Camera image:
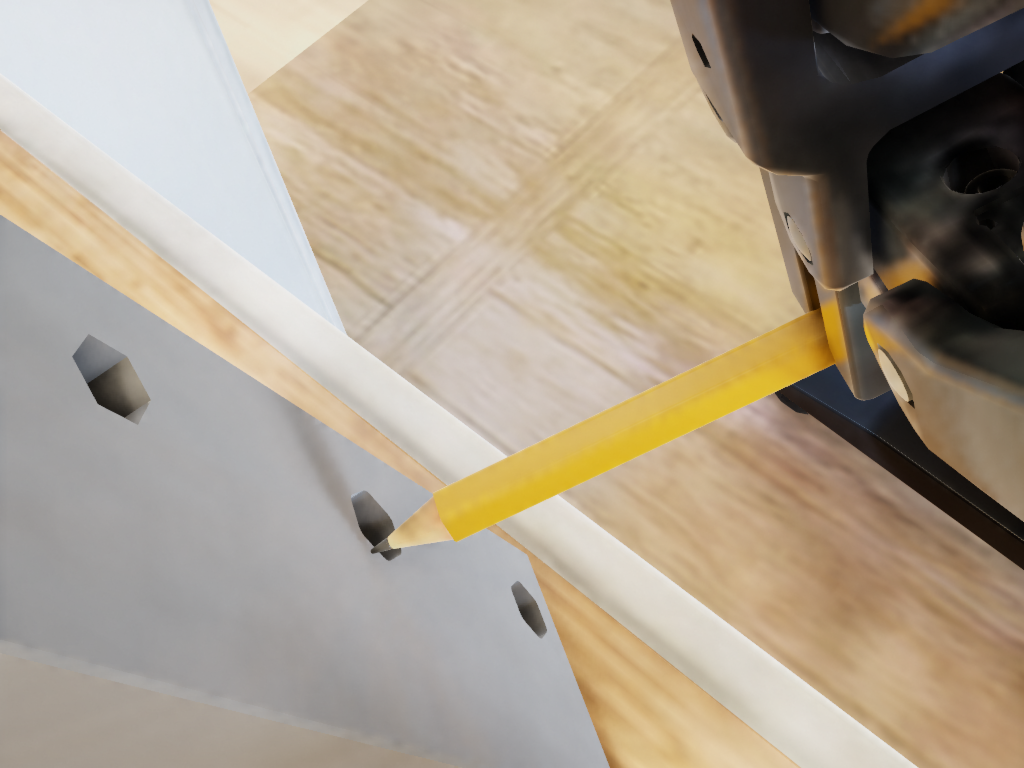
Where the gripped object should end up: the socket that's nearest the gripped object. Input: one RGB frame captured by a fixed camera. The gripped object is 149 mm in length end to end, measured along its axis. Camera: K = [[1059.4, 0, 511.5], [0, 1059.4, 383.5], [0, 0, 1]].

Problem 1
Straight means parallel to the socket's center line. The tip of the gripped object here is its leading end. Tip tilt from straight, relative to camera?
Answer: 4° toward the camera.

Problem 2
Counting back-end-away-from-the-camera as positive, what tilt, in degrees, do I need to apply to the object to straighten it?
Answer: -4 degrees

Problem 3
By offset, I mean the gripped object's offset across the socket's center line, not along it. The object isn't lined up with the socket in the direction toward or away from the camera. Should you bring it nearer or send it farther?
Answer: Farther

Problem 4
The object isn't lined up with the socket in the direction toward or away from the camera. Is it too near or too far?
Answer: Too near

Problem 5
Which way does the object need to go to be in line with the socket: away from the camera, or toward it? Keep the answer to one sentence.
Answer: It needs to go away from the camera.

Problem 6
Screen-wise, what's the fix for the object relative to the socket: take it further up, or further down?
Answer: Take it further up on the screen.

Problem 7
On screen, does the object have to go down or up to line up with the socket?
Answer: Up

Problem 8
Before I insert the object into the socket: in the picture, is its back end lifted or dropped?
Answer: Dropped

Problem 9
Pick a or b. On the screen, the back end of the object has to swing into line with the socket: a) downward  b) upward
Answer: b
